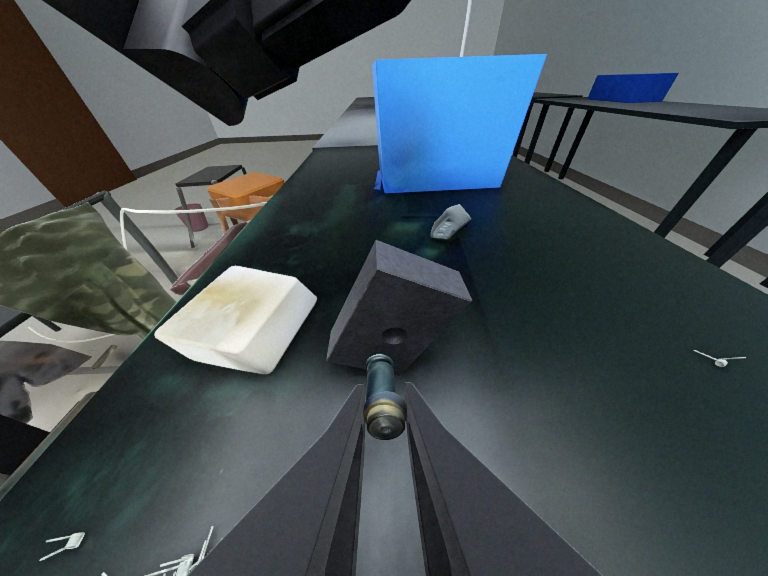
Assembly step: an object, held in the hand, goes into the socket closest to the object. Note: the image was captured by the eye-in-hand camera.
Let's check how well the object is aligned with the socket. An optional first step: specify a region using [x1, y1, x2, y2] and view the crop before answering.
[280, 270, 500, 490]
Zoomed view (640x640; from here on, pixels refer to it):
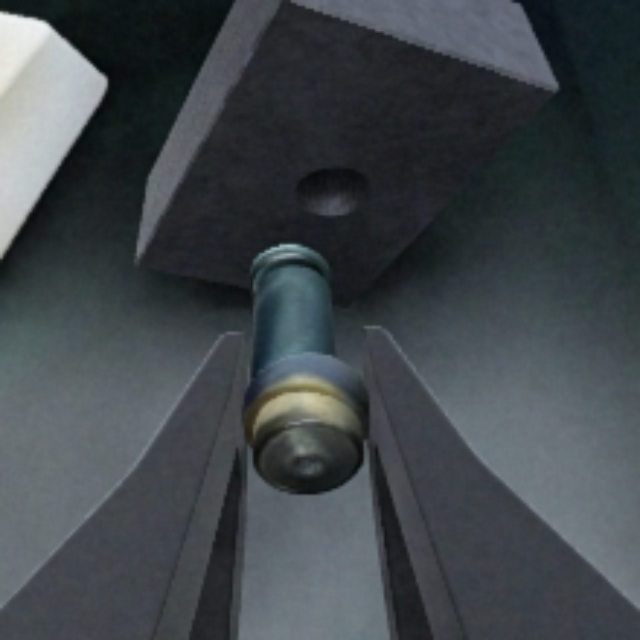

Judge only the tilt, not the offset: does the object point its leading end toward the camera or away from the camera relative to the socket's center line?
away

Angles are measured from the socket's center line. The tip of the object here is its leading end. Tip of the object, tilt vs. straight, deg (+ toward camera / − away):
-16°

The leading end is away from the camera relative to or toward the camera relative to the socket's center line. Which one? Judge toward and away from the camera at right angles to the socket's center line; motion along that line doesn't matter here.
toward

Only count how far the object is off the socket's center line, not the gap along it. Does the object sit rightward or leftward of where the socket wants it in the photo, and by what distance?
Leftward, 9.3 mm

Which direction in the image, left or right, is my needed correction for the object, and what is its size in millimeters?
Right, 9.3 mm

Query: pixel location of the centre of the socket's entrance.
(333, 192)

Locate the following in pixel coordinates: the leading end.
(289, 275)

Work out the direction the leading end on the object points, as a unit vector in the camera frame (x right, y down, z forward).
[-0.04, -0.42, 0.91]

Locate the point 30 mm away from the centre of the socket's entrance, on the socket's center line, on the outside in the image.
(346, 332)

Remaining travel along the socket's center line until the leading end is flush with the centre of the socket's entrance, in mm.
22.2 mm

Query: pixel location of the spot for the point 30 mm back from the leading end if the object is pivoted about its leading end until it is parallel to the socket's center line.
(295, 463)

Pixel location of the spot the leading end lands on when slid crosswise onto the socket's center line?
(342, 291)

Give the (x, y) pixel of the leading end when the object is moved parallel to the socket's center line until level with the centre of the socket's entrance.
(286, 175)
